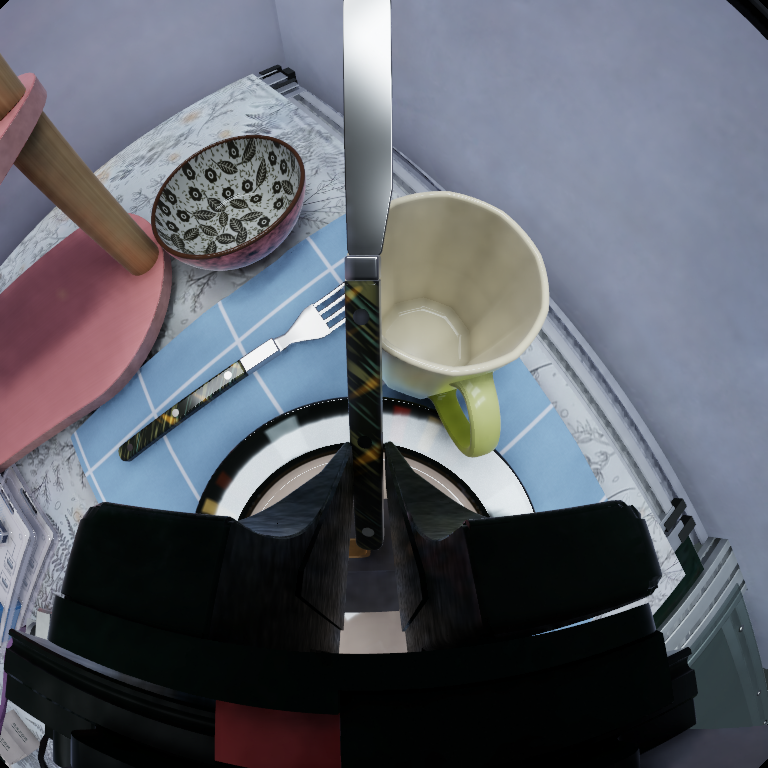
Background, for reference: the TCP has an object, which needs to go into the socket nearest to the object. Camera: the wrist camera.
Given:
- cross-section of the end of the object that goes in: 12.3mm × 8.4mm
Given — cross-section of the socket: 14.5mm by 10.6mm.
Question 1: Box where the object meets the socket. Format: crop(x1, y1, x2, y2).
crop(310, 470, 420, 580)
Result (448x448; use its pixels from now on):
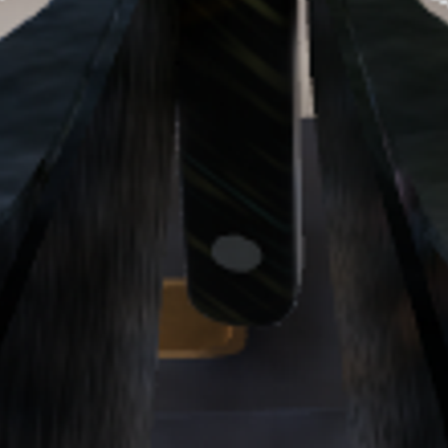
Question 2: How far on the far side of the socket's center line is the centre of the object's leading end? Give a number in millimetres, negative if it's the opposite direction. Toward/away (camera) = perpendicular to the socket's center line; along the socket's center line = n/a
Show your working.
Leading end at (245, 307), socket at (167, 317)
Gap along the axis ≈ 3.7 mm
Pushed straight in, it lands at (246, 328)
Its miss has a component of 13.8 px closer to the camera
Scale that way ≈ 6.1 px/mm
Offset = 13.8 / 6.1 = 2.3 mm
So: -2.3
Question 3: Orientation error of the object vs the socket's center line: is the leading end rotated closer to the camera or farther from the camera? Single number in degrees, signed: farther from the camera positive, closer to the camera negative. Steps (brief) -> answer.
If it were straight, the object would be seen about 44° from end-on
It's seen about 43° from end-on
Its rear end leans 44 - 43 = 1° closer to the camera, so its leading end points farther from the camera
So: 1
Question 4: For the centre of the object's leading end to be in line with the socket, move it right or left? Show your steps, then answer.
Leading end at (245, 307), socket at (167, 317)
Gap along the axis ≈ 3.7 mm
Pushed straight in, it lands at (246, 328)
Its miss has a component of 77.9 px right
Scale that way ≈ 8.67 px/mm
Offset = 77.9 / 8.67 = 9.0 mm
So: left
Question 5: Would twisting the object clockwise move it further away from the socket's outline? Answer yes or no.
Yes
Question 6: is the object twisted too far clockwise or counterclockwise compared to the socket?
clockwise
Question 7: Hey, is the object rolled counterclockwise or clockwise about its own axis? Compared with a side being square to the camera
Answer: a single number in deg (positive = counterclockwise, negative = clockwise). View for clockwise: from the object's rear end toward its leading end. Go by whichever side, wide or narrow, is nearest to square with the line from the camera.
-10
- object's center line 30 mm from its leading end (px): (238, 107)
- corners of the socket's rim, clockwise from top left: (107, 287), (229, 285), (231, 349), (103, 351)
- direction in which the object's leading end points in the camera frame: [0.00, 0.93, 0.37]
